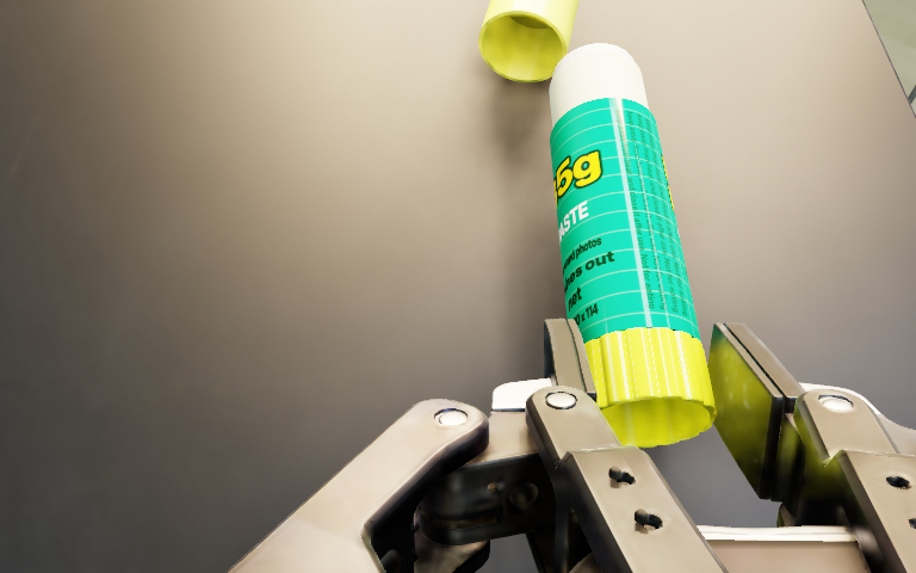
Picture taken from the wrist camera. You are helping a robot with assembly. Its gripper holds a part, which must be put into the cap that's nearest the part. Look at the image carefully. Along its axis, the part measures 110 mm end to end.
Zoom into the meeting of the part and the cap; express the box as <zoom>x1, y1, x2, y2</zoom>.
<zoom>310, 0, 750, 440</zoom>
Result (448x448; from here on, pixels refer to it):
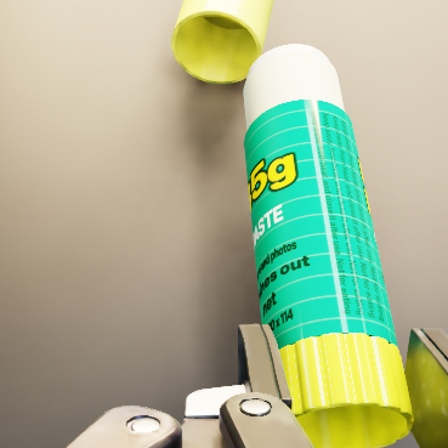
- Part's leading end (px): [288, 76]
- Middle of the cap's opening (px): [215, 49]
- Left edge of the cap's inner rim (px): [174, 40]
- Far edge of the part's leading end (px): [279, 108]
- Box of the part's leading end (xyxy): [246, 42, 331, 108]
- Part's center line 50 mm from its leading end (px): [309, 212]
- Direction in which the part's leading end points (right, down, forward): [-0.01, -0.84, 0.54]
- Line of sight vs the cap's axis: 42 deg
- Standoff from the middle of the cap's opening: 24 mm
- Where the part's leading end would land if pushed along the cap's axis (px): [300, 22]
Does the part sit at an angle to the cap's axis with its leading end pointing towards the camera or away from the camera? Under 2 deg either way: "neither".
Away
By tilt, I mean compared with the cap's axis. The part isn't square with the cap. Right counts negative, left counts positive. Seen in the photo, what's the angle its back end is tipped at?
-14°
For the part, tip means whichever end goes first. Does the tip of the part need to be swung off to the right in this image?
Yes.
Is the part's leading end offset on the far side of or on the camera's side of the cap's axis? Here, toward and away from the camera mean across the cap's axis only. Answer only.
Camera's side
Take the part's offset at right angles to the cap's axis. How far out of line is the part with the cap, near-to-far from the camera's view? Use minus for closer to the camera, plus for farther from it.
-18 mm
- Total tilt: 14 deg
